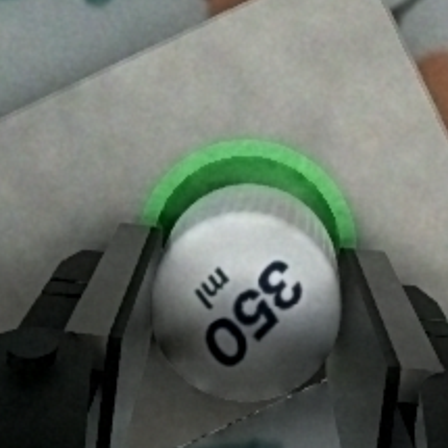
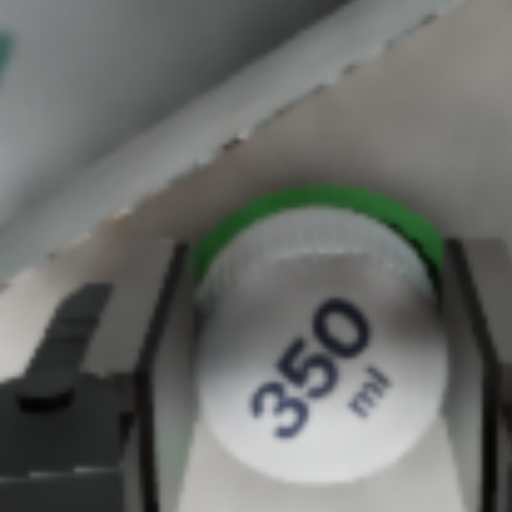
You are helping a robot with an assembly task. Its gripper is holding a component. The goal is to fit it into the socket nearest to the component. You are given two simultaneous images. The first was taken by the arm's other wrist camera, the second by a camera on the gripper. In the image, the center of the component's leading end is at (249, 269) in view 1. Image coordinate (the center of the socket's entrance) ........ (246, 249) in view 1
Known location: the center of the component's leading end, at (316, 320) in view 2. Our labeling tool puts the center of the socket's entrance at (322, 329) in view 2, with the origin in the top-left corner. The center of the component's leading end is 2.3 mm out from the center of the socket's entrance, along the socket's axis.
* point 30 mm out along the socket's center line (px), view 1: (238, 332)
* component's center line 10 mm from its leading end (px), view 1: (246, 296)
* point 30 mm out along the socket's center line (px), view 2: (334, 458)
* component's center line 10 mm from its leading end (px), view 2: (320, 355)
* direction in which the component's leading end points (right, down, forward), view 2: [-0.09, -0.27, 0.96]
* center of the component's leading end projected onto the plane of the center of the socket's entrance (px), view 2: (315, 311)
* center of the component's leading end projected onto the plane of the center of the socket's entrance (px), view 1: (249, 264)
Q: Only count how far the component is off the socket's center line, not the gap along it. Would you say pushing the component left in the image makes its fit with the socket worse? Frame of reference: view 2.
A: Yes
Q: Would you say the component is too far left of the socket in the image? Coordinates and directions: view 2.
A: Yes
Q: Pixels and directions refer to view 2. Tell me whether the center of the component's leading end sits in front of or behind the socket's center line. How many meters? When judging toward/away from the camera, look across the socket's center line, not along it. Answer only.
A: 0.002 m in front
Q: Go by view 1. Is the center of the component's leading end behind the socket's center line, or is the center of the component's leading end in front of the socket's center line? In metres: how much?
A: 0.002 m behind
